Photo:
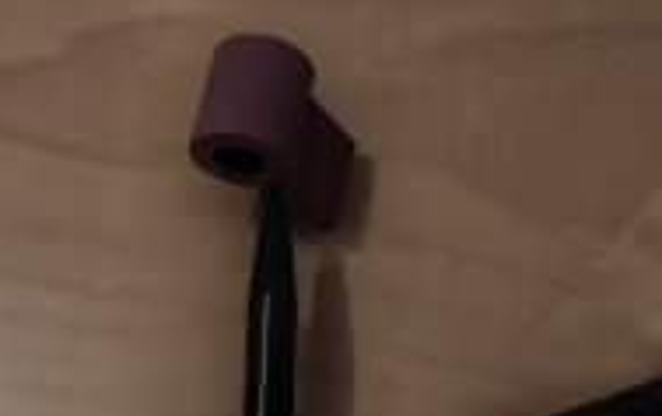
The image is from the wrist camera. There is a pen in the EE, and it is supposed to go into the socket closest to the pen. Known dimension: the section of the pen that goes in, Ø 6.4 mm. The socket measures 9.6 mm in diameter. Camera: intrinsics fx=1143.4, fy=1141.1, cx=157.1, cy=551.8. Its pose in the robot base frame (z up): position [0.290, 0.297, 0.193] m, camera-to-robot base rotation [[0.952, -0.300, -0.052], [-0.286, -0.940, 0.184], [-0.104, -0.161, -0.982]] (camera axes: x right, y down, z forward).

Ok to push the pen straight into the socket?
No. Swing the pen's rear end 12 degrees to the left, pivoting on its leading end. Shift the pen 6.7 mm to the left. Then guide it straight in.
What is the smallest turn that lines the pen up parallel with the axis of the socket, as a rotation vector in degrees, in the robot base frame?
[-3, 2, -12]
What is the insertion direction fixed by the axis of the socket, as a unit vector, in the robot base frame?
[0.51, 0.86, 0.00]
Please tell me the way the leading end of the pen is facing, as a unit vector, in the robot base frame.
[0.33, 0.94, 0.05]
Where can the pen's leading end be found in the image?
(275, 184)
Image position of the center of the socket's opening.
(239, 161)
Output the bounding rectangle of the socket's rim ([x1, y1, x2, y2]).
[210, 145, 268, 176]
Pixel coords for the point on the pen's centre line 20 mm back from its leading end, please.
(272, 303)
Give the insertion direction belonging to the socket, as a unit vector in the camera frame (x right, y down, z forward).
[0.24, -0.96, 0.13]
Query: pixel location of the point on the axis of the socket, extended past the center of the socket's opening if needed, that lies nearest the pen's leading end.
(236, 173)
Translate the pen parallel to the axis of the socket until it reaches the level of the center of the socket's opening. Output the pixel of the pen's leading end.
(278, 172)
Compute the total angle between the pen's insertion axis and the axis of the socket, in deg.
12 degrees
